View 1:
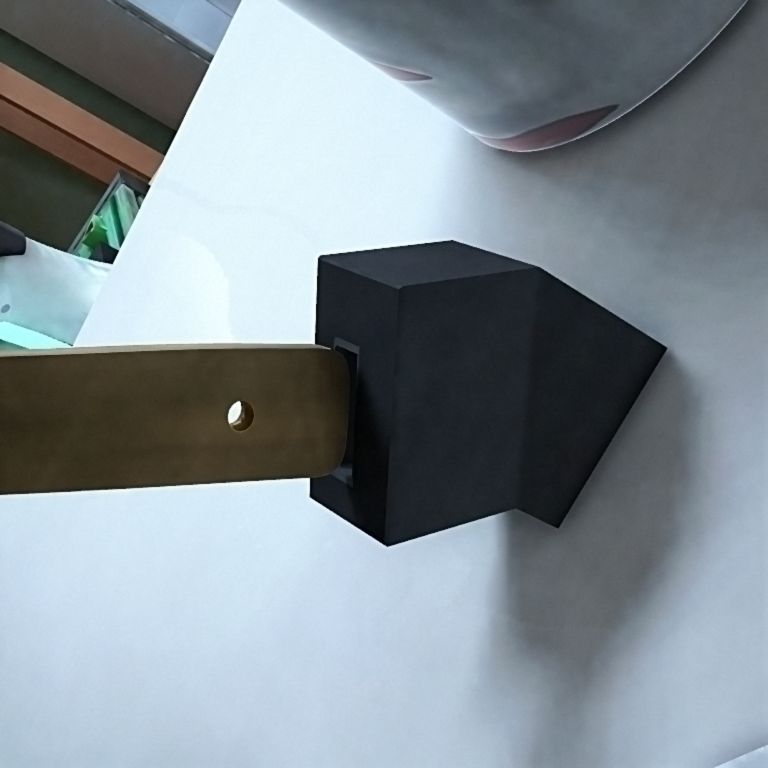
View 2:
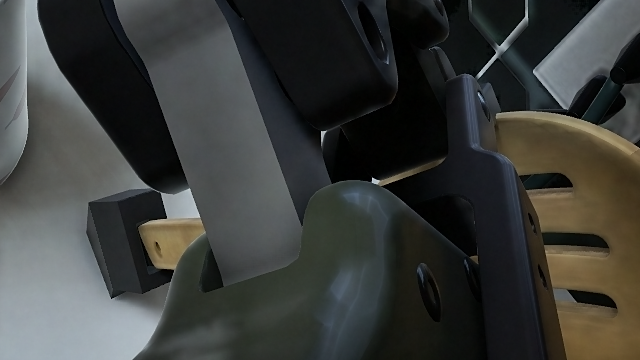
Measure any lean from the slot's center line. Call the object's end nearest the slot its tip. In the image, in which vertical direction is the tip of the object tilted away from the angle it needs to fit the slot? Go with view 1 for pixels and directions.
Down
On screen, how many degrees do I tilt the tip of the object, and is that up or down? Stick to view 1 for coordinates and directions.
9°, up
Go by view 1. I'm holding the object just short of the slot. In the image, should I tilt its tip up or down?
Up
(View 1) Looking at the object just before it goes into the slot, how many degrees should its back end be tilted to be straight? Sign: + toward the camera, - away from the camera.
+7°
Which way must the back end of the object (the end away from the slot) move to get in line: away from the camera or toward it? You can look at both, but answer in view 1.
Toward it
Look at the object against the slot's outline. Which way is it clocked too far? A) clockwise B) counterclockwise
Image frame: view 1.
B
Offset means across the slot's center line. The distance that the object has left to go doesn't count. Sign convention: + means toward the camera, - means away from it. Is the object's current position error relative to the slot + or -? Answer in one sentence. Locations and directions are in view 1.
The error is +.
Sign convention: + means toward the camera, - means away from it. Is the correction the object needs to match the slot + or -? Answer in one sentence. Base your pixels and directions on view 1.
The correction is -.
